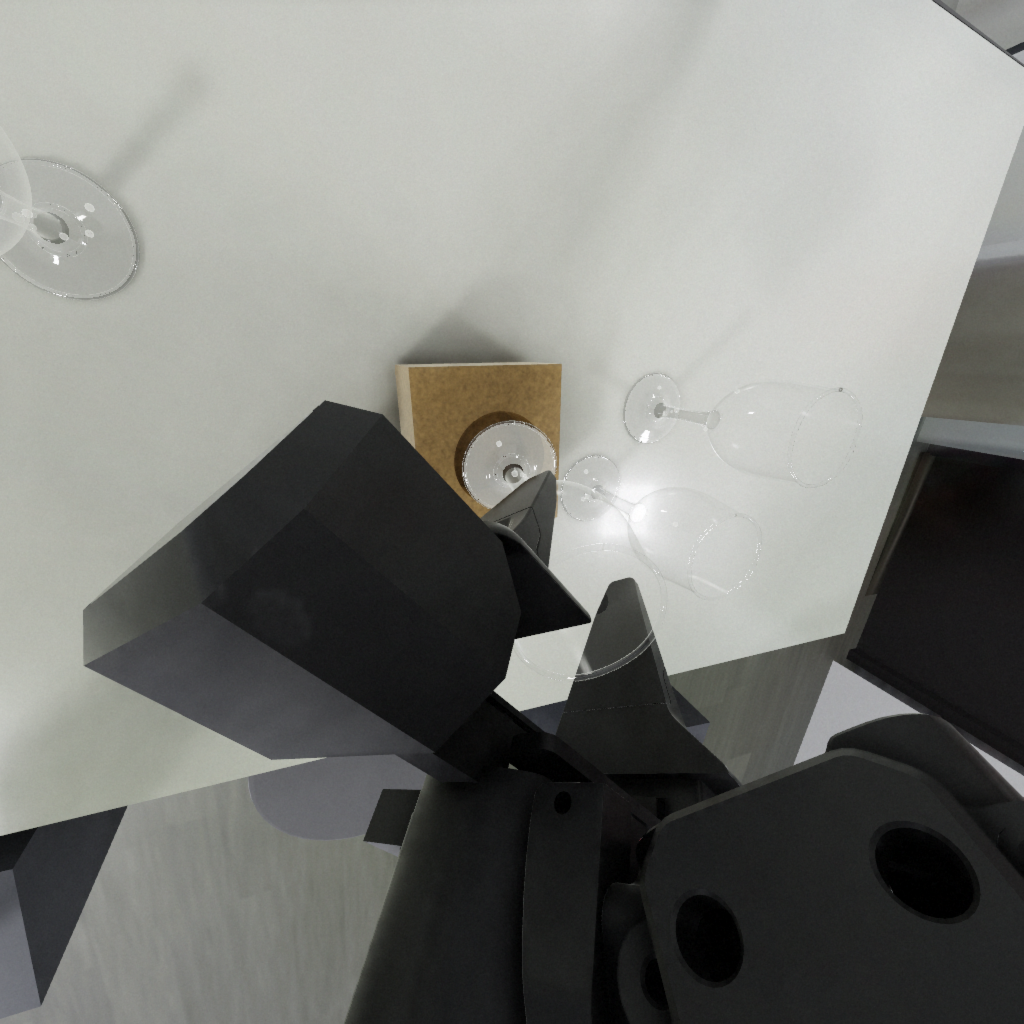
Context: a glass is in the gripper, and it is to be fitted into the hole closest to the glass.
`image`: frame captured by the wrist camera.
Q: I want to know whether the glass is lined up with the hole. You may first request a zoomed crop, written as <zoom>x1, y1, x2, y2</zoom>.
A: <zoom>340, 270, 800, 730</zoom>
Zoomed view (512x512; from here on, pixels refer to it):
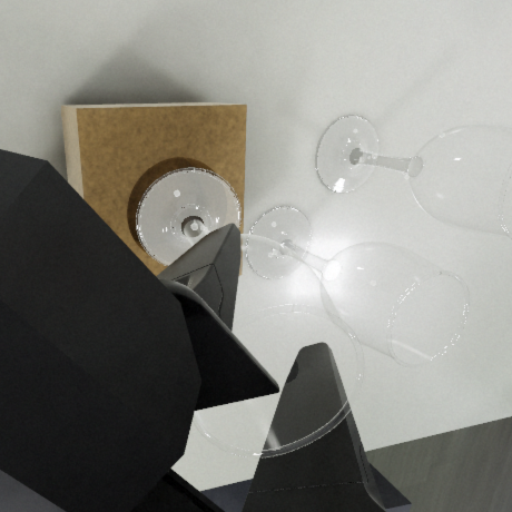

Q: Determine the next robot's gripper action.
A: Tilt the glass's rear end 12° right and 5° up in the image, pivoting on its leading end. Move the glass 2.1 mm left and 2.7 mm up in the image. Then guide it straight in.
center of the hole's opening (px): [179, 211]
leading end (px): [188, 219]
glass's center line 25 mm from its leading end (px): [197, 236]
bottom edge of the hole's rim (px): [179, 261]
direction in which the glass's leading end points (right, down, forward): [-0.17, -0.42, 0.89]
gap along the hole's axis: 9.0 mm
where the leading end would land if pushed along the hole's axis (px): [182, 215]
